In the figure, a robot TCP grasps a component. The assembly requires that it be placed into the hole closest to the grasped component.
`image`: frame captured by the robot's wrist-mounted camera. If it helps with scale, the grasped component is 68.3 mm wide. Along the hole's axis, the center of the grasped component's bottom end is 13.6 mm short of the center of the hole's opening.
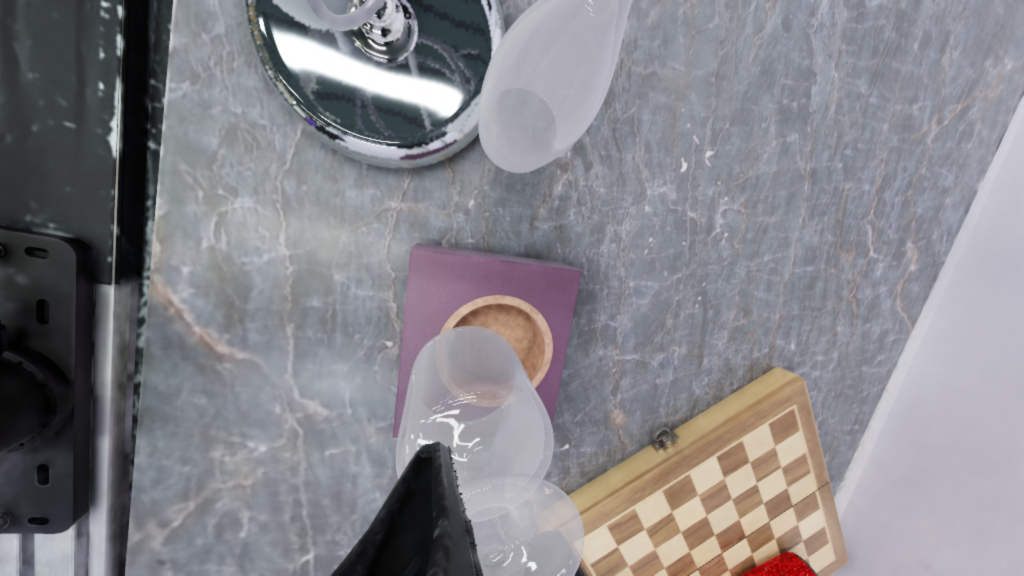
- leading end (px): (467, 376)
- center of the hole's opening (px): (496, 353)
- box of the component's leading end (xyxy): [411, 325, 519, 424]
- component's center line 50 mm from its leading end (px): (474, 427)
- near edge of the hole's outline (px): (484, 305)
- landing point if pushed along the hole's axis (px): (466, 367)

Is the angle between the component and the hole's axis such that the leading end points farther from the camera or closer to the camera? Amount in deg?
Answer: closer, 1 degree

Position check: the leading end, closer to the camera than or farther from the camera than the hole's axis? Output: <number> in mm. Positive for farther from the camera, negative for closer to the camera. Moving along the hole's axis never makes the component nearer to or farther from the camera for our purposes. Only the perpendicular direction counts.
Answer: 3.8

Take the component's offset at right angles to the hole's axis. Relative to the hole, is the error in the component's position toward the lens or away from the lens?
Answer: Away from the lens
